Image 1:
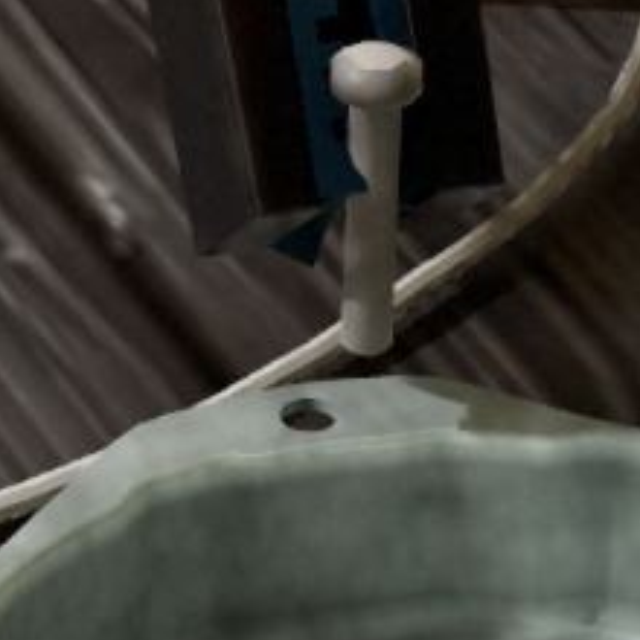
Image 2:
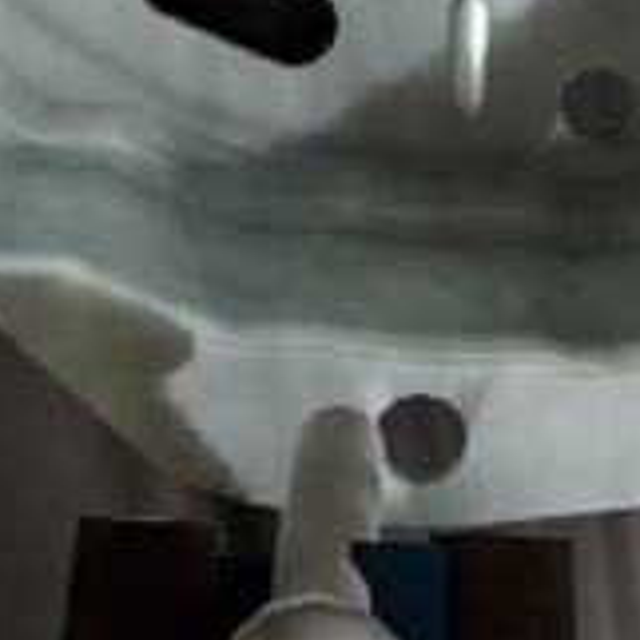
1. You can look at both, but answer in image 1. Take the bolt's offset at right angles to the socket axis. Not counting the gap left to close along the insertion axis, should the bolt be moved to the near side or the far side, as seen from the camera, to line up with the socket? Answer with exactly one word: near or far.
far
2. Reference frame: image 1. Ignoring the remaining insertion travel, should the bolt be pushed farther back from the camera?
Yes.
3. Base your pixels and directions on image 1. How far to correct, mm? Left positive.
4.5 mm
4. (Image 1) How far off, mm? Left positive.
-4.5 mm
